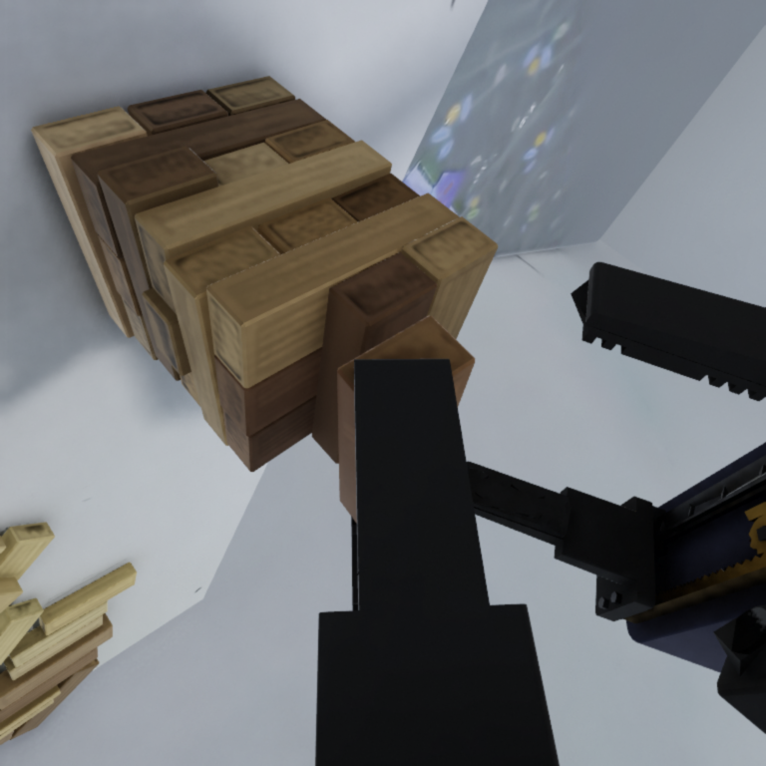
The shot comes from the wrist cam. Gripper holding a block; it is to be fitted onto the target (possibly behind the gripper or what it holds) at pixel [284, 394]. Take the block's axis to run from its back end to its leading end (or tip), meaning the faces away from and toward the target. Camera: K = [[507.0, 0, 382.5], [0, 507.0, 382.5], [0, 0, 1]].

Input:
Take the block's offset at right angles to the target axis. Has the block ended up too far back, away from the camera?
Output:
No
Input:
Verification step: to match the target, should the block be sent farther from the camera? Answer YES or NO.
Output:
YES
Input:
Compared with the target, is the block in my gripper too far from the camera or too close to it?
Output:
It's too close to the camera.
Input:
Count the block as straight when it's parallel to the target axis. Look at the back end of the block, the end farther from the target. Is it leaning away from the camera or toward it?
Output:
Toward it
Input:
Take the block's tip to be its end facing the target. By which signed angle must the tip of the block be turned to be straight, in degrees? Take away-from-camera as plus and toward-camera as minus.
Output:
-4°
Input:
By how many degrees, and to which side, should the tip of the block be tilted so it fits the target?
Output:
4° to the left
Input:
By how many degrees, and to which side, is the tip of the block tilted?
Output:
4° to the right
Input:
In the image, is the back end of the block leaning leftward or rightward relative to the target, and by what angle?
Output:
Leftward, 4°
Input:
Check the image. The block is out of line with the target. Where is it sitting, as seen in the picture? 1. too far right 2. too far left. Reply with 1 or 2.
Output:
1
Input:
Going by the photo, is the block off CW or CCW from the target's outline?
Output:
It's off 7° CCW.
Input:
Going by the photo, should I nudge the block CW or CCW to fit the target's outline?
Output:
Nudge it 7° CW.
